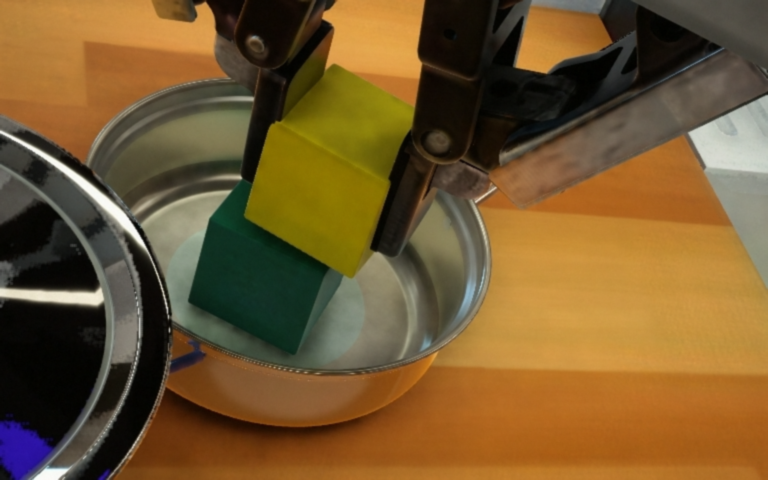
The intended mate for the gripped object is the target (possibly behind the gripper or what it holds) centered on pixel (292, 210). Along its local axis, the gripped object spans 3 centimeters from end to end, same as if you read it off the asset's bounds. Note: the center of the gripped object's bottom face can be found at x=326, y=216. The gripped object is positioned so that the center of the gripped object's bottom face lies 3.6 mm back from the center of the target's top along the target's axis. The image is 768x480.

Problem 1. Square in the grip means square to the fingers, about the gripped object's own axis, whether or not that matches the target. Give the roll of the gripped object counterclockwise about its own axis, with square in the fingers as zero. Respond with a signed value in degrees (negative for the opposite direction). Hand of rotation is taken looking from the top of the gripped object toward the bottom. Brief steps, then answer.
Across its bottom, its midline runs from x=273, y=186 to x=379, y=247
Square in the fingers, that would run from x=272, y=188 to x=380, y=245
So it's rolled about 3° clockwise
Final answer: -3
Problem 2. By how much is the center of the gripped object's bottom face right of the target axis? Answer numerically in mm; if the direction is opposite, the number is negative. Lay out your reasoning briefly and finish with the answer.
Bottom at x=326, y=216, target at x=292, y=210
Gap along the axis ≈ 3.6 mm
Pushed straight on, it lands at x=322, y=227
Its miss has a component of 33.8 px right
Scale that way ≈ 4.25 px/mm
Offset = 33.8 / 4.25 = 8.0 mm
Final answer: +8.0
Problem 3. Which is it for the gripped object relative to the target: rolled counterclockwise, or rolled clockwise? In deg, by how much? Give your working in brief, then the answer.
Across its bottom, its midline runs from x=273, y=186 to x=379, y=247
Matched to the target, that would run from x=271, y=189 to x=382, y=243
So it's rolled about 6° clockwise
Final answer: clockwise, 6°
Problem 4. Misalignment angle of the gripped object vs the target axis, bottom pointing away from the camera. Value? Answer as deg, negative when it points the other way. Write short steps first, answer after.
If it were straight, the gripped object would be seen about 49° from end-on
It's seen about 49° from end-on
Its top leans 49 - 49 = 0°
Final answer: 0
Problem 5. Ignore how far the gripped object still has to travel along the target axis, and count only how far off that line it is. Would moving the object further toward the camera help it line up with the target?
No
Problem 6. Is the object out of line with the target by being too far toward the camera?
Yes
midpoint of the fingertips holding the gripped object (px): x=331, y=196
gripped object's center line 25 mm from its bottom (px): x=354, y=135
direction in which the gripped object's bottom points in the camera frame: [-0.28, 0.70, 0.66]
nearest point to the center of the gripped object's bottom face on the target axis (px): x=296, y=200
